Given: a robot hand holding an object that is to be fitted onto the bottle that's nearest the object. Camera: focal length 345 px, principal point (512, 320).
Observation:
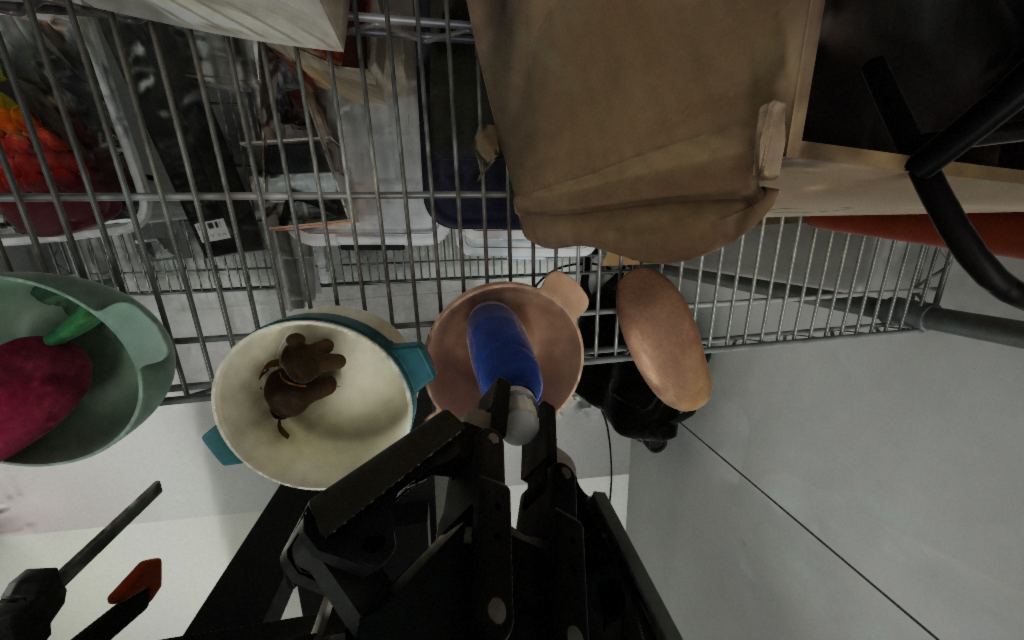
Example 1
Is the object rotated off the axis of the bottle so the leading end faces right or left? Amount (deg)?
2° right

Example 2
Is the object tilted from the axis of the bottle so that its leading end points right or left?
right

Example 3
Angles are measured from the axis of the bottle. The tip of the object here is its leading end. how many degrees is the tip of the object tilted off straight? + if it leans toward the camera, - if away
-6°

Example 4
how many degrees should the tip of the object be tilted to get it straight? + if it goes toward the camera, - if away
+6°
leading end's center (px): (514, 406)
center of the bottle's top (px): (519, 400)
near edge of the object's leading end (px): (506, 386)
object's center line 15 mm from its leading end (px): (517, 418)
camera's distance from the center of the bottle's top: 19.9 cm
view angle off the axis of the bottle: 30°
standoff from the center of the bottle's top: 0.45 cm
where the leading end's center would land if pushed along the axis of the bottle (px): (512, 402)
